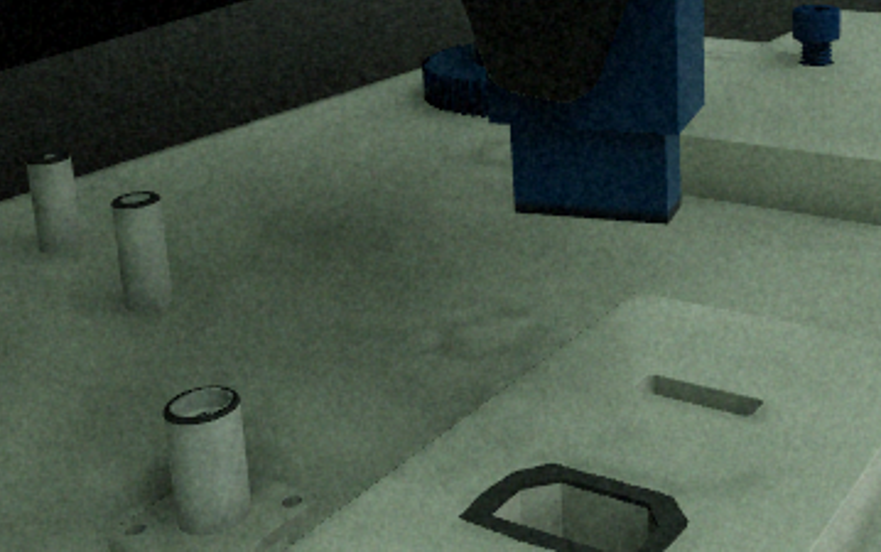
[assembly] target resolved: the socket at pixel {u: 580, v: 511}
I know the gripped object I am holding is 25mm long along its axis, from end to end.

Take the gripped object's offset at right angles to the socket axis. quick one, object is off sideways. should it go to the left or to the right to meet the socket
to the left
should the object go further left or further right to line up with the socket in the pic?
further left
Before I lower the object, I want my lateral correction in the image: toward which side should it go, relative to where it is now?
The left.
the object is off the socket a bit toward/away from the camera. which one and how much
away, 9.8 mm
